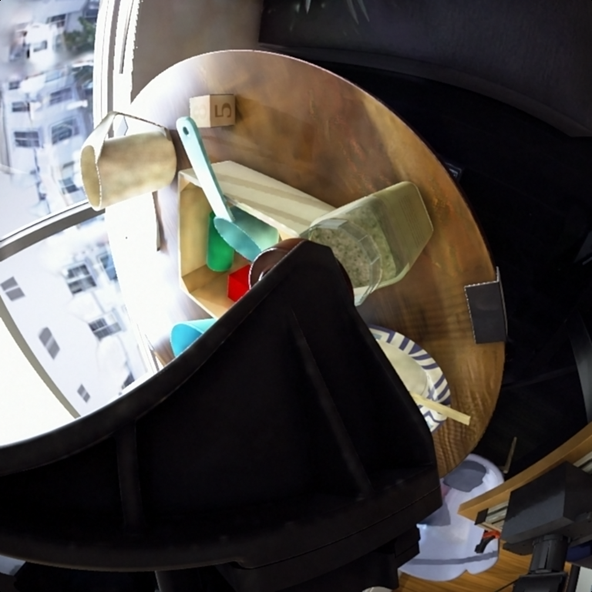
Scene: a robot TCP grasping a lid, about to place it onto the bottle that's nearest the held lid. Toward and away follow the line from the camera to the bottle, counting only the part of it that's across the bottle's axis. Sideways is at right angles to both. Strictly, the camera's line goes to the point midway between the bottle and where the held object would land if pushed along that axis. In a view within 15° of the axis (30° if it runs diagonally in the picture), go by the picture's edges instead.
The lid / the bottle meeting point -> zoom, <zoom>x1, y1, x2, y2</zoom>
<zoom>250, 190, 440, 380</zoom>
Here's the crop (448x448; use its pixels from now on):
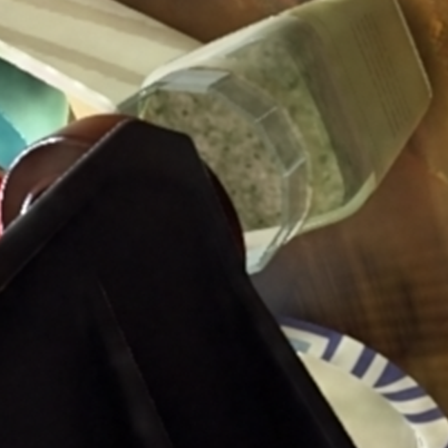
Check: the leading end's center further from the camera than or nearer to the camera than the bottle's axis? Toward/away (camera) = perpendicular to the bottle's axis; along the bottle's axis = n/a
further
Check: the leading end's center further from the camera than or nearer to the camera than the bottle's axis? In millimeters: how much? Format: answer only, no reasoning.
9.9 mm further
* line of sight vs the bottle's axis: 38°
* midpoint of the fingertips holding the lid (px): (77, 207)
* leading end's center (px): (133, 232)
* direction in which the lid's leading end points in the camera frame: [0.58, -0.45, 0.68]
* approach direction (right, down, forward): [0.57, -0.44, 0.69]
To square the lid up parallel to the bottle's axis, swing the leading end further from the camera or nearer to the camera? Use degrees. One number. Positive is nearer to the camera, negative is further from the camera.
-1
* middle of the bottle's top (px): (188, 186)
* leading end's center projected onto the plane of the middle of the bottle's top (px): (156, 214)
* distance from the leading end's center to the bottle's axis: 9.9 mm
